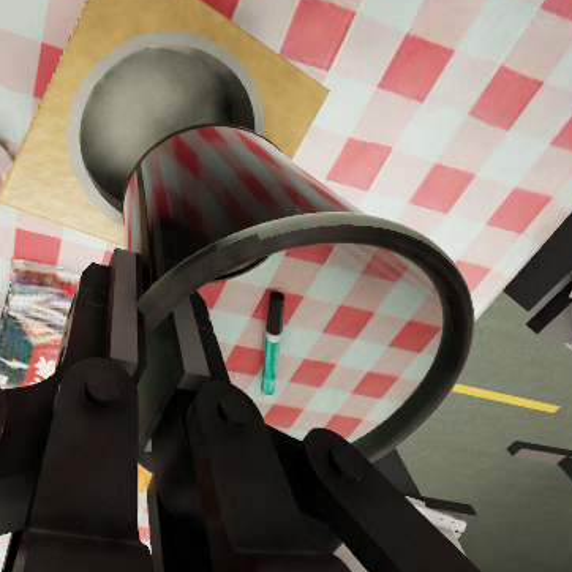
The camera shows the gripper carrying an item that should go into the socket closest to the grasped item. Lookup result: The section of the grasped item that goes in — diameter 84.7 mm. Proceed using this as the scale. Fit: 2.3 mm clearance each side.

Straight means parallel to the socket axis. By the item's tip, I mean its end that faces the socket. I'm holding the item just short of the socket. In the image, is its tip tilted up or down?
Up
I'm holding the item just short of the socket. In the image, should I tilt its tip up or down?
Down
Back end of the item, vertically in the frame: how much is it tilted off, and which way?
7°, down
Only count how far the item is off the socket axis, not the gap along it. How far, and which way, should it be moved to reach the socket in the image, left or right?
14.0 mm left
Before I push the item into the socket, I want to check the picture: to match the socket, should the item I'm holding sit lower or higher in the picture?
higher
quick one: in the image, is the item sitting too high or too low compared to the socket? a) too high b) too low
b
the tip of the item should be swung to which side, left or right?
left
